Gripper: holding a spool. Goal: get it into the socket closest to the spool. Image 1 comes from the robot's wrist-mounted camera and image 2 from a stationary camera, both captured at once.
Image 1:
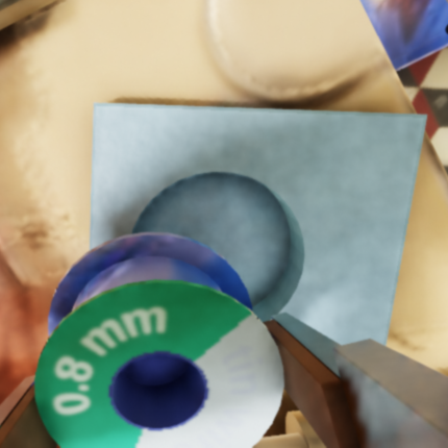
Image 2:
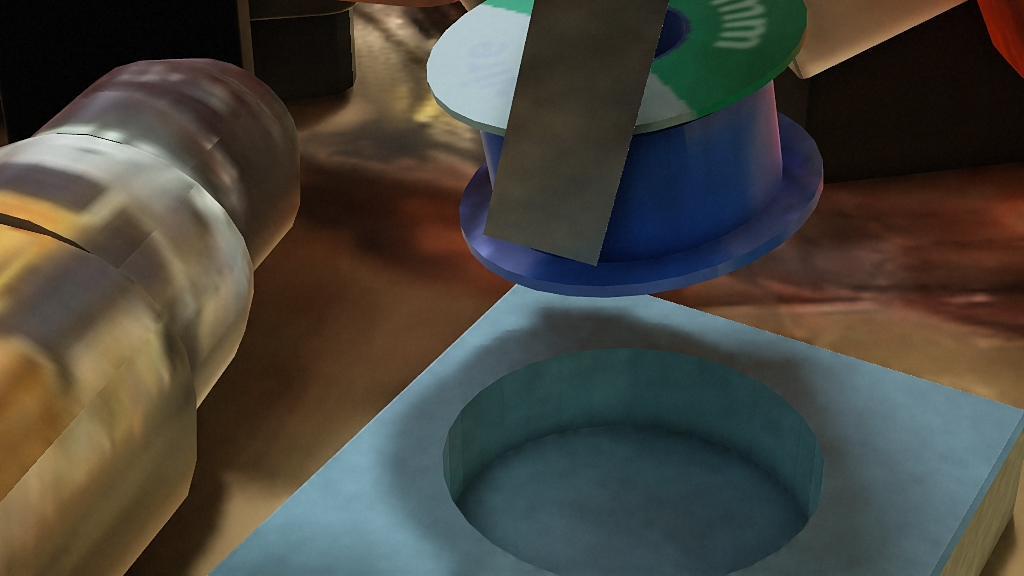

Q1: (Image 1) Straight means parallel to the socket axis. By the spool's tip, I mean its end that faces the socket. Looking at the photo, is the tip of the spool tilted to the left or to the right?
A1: To the left.

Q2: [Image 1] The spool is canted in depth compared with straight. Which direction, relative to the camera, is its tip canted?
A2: Toward the camera

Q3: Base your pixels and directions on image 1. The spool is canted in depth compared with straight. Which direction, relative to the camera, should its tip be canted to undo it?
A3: Away from the camera

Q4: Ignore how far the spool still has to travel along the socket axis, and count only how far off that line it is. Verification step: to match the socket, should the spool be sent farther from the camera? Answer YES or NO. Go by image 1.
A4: NO

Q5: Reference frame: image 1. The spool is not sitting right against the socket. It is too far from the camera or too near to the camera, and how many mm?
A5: Too far from the camera, by 5.3 mm.

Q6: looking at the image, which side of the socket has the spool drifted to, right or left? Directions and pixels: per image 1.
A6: left

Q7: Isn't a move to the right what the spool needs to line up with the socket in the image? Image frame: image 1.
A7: Yes
